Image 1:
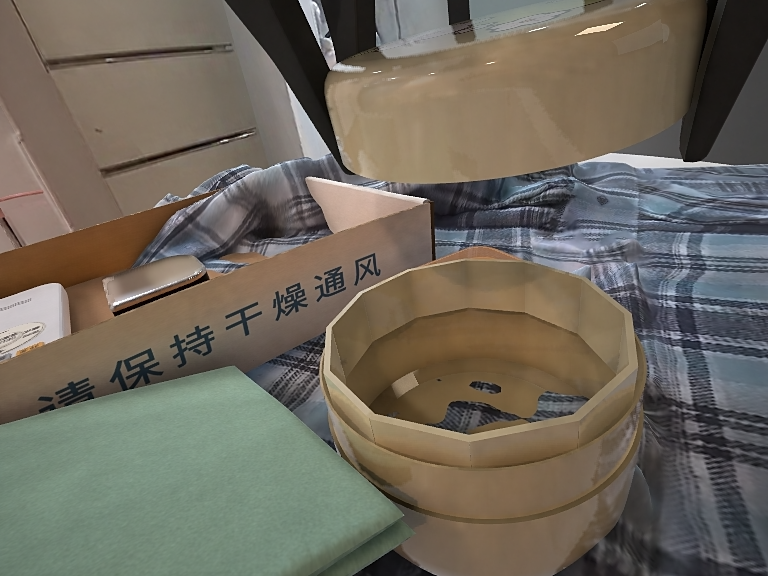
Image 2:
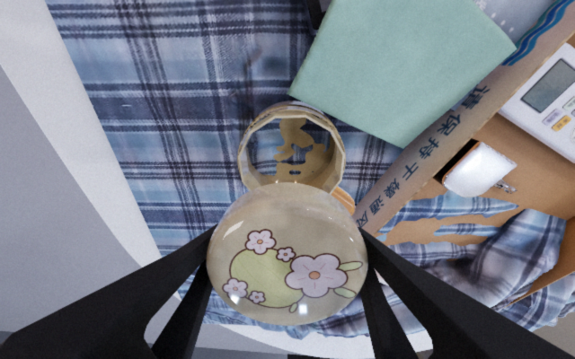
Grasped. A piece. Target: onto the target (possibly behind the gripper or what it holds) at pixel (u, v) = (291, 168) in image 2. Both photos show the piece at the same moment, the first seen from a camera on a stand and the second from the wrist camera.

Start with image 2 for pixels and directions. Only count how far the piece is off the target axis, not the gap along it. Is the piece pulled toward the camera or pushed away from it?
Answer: pushed
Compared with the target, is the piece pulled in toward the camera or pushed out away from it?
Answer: Pushed out
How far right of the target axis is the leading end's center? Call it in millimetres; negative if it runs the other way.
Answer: -1.5
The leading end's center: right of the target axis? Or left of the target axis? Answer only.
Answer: Left
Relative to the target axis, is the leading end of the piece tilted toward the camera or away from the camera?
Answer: Away
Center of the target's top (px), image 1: (466, 321)
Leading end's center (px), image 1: (494, 119)
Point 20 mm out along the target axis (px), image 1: (459, 241)
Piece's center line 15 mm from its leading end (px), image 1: (490, 46)
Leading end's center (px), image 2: (287, 246)
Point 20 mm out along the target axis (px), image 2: (291, 184)
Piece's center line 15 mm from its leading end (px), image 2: (286, 269)
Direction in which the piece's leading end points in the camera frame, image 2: [0.01, -0.37, 0.93]
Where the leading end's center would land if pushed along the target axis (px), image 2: (288, 203)
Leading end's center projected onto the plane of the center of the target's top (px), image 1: (499, 269)
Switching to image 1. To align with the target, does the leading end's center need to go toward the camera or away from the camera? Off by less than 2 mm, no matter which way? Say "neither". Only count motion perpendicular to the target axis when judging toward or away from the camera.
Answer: Toward
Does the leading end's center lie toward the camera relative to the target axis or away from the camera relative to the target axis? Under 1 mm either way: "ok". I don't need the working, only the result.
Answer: Away
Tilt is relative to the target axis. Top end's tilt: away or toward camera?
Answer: toward
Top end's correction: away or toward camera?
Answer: away
